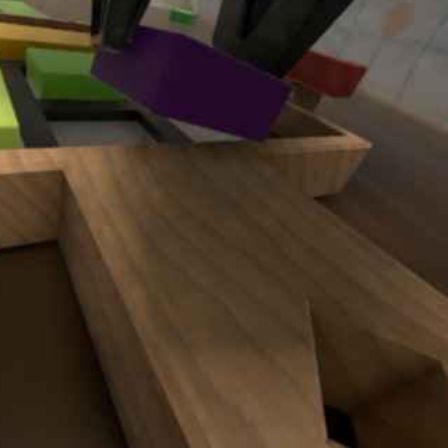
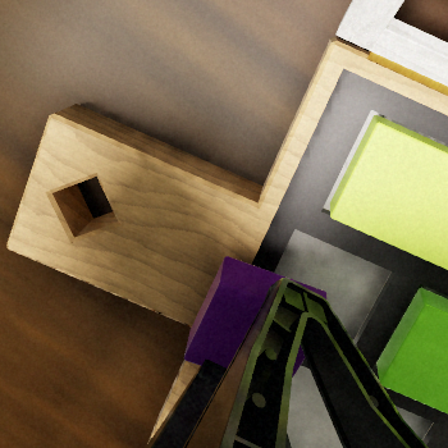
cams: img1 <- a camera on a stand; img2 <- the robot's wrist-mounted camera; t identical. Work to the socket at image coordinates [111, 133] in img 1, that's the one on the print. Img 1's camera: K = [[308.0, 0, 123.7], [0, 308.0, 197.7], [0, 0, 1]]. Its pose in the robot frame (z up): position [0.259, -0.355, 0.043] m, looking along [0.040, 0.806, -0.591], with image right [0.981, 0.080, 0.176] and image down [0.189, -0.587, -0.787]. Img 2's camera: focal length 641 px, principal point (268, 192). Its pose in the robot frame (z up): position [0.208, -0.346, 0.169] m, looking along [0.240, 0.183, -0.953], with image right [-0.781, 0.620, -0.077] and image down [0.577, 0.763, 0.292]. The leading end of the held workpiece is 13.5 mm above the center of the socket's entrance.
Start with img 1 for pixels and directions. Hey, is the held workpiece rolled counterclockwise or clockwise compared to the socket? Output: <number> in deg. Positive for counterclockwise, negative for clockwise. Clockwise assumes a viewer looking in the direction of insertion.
0
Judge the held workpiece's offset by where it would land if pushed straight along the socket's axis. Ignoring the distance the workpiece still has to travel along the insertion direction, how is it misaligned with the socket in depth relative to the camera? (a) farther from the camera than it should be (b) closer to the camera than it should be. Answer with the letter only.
b
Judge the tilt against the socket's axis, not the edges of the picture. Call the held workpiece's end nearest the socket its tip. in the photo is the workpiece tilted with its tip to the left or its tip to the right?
left
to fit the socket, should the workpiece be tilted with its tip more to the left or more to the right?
right
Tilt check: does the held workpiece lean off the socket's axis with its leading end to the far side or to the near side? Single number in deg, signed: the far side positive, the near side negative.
-12
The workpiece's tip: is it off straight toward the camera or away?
Toward, by 12°.
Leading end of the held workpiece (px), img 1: (172, 108)
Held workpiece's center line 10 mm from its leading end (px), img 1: (192, 56)
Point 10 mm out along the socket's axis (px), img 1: (117, 94)
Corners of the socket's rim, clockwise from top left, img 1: (40, 109), (138, 110), (189, 160), (69, 168)
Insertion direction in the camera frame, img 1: [-0.18, 0.79, 0.59]
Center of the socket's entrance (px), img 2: (321, 296)
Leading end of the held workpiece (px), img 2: (256, 310)
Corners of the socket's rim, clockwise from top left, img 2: (294, 228), (395, 272), (347, 360), (251, 319)
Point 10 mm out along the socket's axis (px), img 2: (321, 313)
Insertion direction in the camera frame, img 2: [0.08, -0.29, 0.95]
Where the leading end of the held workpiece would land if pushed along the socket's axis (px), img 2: (261, 287)
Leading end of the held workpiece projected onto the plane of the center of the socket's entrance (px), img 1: (156, 165)
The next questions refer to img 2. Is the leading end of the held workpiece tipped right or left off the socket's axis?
Left
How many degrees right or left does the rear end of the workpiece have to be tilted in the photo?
2° left.
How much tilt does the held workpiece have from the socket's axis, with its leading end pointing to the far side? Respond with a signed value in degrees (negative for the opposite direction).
-14
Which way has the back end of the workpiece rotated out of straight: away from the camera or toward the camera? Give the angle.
Away from the camera, 14°
